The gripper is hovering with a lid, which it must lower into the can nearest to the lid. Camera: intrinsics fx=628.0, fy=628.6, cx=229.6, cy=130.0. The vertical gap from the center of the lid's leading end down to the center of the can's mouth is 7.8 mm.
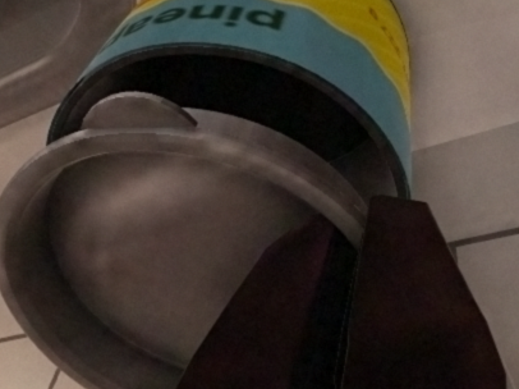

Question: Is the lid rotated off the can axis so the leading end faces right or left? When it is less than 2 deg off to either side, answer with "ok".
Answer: ok
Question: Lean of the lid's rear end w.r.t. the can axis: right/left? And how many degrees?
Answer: 1 deg left
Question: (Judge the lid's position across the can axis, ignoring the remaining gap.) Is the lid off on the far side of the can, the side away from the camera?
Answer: Yes
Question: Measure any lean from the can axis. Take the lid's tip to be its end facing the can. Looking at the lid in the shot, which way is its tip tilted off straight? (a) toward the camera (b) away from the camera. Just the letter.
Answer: b
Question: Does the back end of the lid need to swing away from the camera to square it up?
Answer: Yes
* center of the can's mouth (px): [219, 207]
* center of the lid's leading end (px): [205, 258]
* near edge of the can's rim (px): [266, 64]
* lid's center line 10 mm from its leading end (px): [189, 303]
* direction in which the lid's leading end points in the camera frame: [0.22, -0.54, 0.81]
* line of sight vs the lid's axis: 47 deg
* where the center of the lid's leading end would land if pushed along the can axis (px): [216, 225]
